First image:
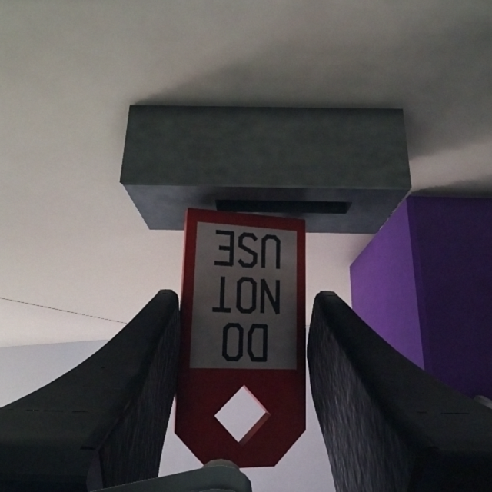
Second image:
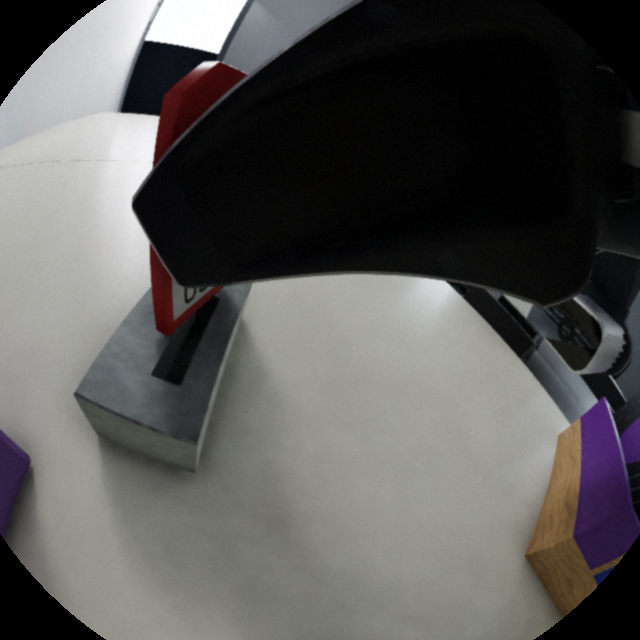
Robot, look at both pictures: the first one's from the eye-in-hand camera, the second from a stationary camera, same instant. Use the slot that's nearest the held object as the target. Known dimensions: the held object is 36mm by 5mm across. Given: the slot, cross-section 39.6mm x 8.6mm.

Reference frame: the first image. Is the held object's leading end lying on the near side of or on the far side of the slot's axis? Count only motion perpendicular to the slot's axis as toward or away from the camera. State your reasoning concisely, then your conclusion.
The first image: leading end at (246, 215), slot at (282, 206)
The second image: leading end at (197, 302), slot at (189, 330)
Let g be the gap along the axis, d the offset away from the first image's camera, and s the offset to the right in the first image
s ≈ -10.7 mm
In the first image it looks 2.5 mm out along the axis: 0.91 g + 0.41 d + 0.02 s = 2.5
In the second image it looks 1.3 mm across the axis (right is positive): -0.97 d - 0.26 s = 1.3
Solving: g = 2.3 mm, d = 1.5 mm
So: Far side
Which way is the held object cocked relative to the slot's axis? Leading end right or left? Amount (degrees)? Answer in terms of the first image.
Right, 1°
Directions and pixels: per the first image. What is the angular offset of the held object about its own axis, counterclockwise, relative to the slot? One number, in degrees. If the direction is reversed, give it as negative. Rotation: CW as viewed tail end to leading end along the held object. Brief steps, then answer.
Across its leading end, its midline runs from (186, 209) to (302, 221)
Matched to the slot, that would run from (186, 214) to (306, 217)
So it's rolled about 15° clockwise
So: -15
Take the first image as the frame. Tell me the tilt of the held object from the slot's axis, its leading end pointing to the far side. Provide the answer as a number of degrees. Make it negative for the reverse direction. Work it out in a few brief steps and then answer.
If it were straight, the held object would be seen about 67° from end-on
It's seen about 73° from end-on
Its tail end leans 73 - 67 = 6° to the far side, so its leading end points to the near side
So: -6
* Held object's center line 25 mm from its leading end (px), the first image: (244, 299)
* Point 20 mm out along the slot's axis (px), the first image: (282, 271)
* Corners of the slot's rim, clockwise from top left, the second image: (199, 290), (220, 298), (180, 386), (150, 375)
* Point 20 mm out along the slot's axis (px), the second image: (197, 275)
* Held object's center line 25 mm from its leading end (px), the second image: (201, 231)
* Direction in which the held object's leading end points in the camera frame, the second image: [-0.29, 0.76, 0.59]
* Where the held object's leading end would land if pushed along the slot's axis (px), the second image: (196, 307)
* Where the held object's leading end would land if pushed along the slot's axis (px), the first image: (246, 208)
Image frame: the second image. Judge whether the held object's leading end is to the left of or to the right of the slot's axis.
Right
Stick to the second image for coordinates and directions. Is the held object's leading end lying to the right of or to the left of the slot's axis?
Right
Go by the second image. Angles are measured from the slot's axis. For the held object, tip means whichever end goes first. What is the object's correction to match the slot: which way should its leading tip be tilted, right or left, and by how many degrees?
Left, 6 degrees
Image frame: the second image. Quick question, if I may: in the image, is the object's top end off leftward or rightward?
It is off 6° leftward.
